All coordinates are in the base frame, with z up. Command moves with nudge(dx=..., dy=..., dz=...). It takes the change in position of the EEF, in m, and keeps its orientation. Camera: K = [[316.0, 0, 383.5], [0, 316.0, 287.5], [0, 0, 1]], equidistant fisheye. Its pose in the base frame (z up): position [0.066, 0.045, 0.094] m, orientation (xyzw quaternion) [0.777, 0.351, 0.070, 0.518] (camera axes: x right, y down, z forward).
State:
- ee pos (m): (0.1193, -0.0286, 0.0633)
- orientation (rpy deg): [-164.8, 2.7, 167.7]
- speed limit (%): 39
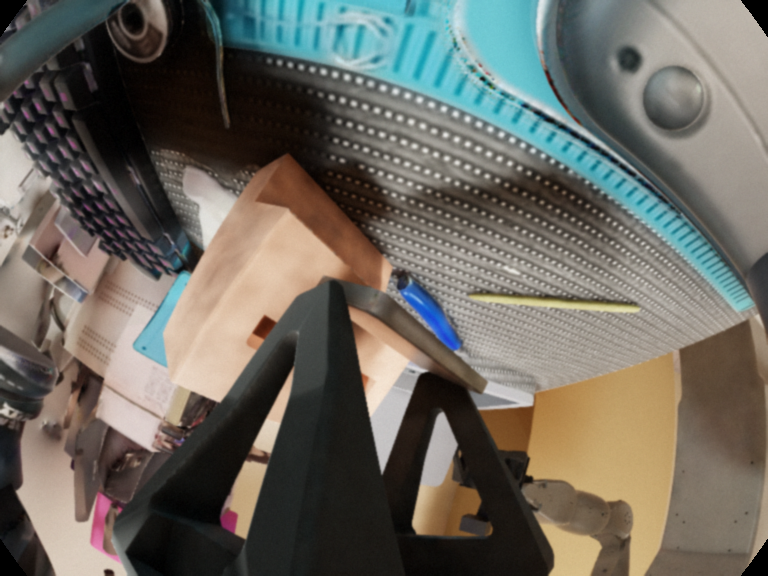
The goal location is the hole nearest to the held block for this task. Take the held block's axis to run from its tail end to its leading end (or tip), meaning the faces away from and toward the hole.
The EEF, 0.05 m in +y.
nudge(dx=0.0000, dy=0.0500, dz=0.0000)
